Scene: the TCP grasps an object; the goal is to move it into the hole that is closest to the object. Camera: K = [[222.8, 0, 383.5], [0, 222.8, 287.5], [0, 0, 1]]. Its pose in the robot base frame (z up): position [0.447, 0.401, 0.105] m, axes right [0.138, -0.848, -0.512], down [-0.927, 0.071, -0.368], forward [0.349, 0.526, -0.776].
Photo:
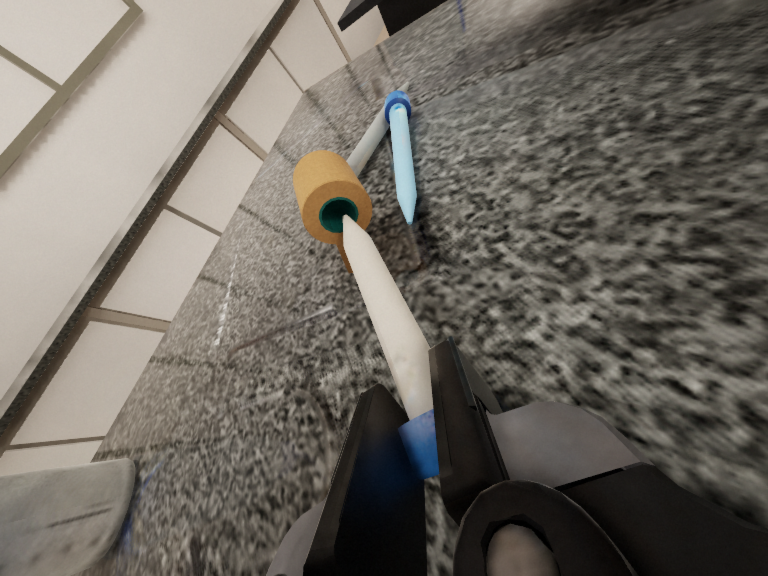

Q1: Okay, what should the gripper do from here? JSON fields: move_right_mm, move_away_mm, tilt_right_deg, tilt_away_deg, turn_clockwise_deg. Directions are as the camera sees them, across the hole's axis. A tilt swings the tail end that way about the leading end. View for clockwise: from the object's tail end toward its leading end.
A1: {"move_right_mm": -2.7, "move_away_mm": -0.1, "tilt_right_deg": 0, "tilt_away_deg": -1, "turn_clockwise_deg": 0}
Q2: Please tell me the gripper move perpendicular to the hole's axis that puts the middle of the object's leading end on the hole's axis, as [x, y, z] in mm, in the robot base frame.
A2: [-1.4, 2.1, 1.0]
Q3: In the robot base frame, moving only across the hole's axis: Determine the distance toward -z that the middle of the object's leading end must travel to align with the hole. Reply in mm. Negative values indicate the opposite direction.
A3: -1.0
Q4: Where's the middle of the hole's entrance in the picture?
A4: [339, 216]
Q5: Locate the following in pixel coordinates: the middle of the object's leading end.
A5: [345, 217]
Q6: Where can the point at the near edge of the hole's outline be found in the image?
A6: [332, 201]
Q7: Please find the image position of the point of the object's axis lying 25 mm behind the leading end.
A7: [359, 248]
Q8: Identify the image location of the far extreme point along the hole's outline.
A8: [345, 229]
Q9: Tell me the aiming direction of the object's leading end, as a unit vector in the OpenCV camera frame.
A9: [-0.35, -0.74, 0.57]
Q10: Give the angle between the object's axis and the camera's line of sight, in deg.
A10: 35
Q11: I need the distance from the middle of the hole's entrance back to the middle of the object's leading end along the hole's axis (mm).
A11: 2.9
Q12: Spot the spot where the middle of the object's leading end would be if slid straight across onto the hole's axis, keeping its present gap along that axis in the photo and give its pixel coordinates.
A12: [340, 219]
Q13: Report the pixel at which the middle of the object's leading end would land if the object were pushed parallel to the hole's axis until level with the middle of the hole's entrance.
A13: [344, 214]
